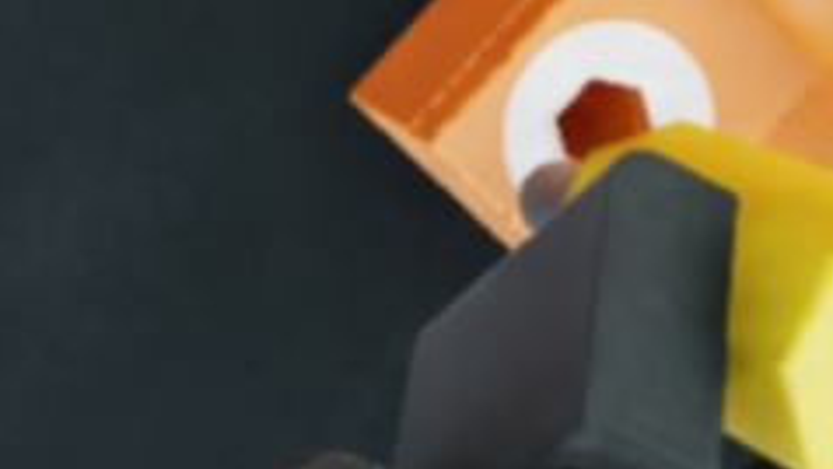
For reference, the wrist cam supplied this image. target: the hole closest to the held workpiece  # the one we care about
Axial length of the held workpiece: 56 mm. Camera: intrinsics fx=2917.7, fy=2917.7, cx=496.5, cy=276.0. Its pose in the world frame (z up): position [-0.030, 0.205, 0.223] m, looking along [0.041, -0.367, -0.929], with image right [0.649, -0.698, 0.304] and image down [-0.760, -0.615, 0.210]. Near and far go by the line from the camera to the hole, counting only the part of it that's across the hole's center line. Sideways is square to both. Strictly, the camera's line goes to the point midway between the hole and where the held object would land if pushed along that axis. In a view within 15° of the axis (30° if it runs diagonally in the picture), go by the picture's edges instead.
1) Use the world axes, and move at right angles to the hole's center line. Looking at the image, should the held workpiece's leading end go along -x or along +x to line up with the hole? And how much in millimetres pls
6.8 mm +x

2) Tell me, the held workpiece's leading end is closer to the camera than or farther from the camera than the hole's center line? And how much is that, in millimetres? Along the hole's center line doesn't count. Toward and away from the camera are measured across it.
5.5 mm closer

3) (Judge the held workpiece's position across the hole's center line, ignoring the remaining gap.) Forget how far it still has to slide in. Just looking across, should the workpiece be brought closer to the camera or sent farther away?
farther away

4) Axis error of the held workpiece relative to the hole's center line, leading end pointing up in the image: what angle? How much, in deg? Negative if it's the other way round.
-2

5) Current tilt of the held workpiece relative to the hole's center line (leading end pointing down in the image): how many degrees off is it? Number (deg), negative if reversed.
2

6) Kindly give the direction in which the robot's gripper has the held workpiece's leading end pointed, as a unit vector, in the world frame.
[-0.03, -0.01, -1.00]

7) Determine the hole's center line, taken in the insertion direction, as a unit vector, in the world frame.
[0.00, 0.00, -1.00]

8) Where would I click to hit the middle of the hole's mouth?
(609, 131)

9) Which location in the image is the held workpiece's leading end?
(535, 190)

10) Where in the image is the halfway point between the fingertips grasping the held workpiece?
(742, 355)

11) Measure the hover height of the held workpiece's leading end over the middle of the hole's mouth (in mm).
7.1

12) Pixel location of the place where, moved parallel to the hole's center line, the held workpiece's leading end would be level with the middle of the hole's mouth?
(501, 170)

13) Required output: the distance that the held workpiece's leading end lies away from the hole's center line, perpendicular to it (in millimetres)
7.9
